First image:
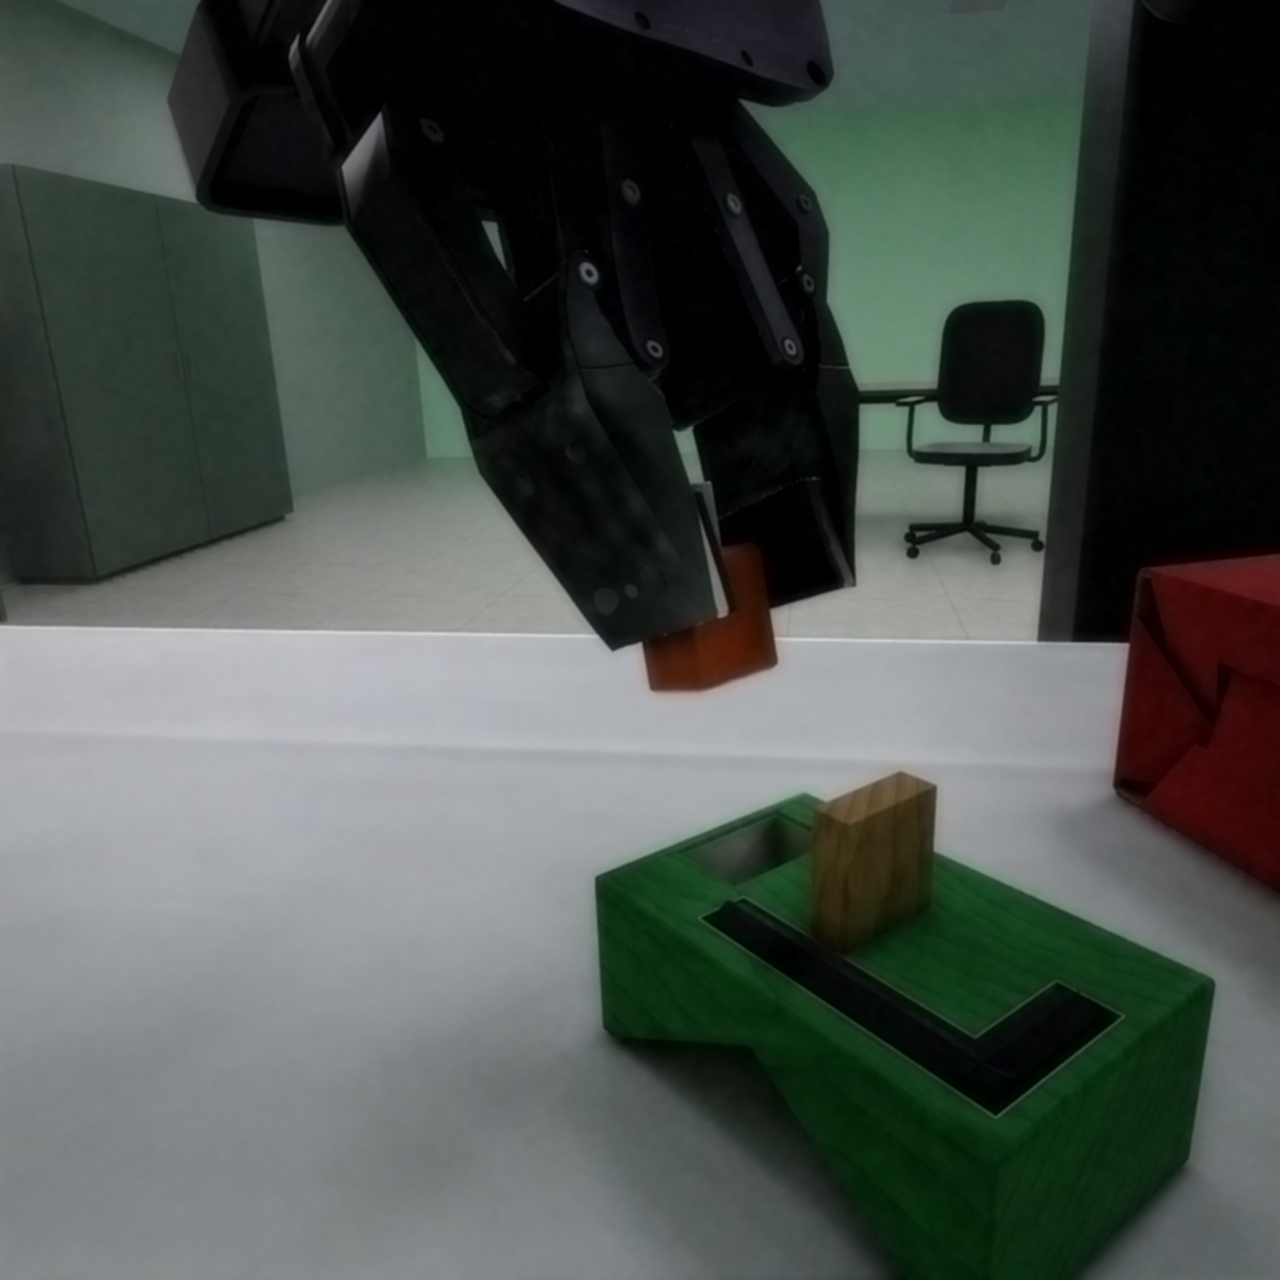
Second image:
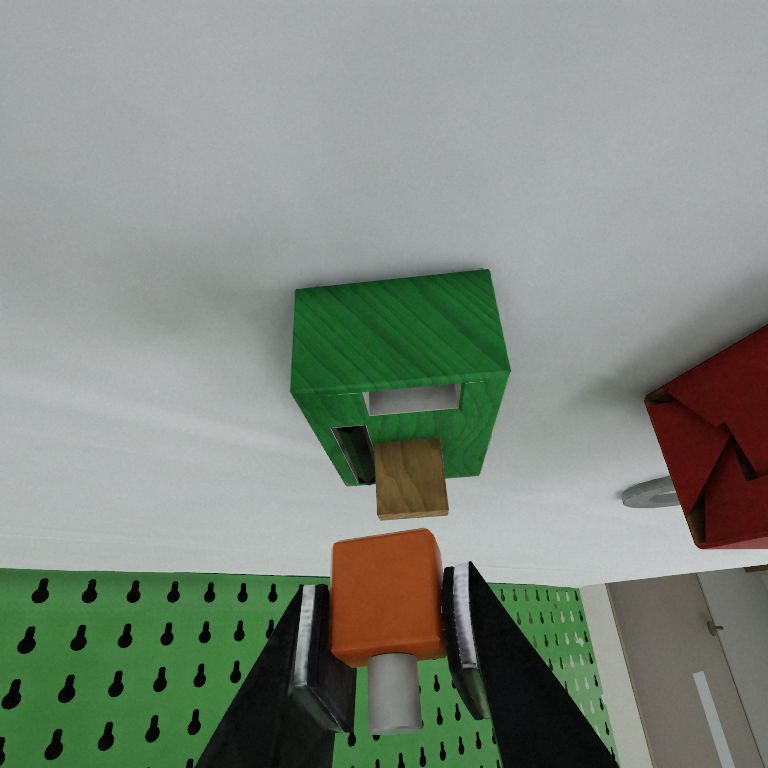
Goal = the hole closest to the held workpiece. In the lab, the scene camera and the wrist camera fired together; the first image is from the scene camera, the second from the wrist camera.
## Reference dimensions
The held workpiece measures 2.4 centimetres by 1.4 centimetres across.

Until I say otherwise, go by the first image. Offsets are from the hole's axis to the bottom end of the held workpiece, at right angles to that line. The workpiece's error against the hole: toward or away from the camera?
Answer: Toward

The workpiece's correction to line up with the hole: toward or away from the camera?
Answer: Away

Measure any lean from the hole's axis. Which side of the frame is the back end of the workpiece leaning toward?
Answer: Left

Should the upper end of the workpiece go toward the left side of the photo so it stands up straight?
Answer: No

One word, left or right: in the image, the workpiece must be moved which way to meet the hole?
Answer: right

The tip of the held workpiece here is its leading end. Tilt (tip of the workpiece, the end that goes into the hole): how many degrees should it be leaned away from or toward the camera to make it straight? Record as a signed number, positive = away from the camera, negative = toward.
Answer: 11°
